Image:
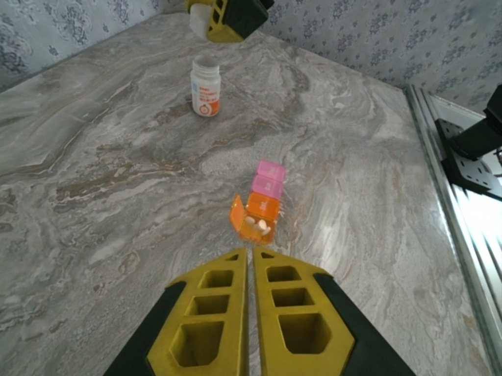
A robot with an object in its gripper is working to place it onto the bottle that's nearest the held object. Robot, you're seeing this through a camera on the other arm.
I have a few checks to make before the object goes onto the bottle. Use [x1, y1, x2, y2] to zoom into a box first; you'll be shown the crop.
[150, 0, 250, 100]
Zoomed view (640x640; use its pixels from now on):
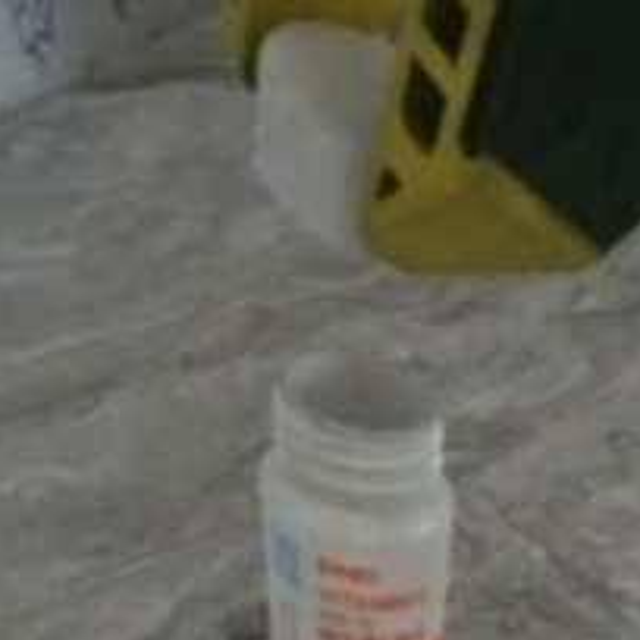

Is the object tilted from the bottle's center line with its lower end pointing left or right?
Left

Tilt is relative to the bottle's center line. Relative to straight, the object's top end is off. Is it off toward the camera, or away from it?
toward

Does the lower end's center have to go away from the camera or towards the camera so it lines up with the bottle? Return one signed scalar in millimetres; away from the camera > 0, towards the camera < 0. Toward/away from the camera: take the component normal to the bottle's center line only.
-1
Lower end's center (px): (364, 191)
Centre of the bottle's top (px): (359, 389)
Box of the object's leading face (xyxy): [251, 115, 468, 269]
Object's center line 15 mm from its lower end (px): (378, 99)
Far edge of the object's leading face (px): (366, 130)
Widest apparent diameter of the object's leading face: 240 px
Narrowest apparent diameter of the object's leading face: 116 px
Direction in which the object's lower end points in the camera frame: [-0.38, 0.38, 0.84]
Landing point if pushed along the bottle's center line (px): (362, 388)
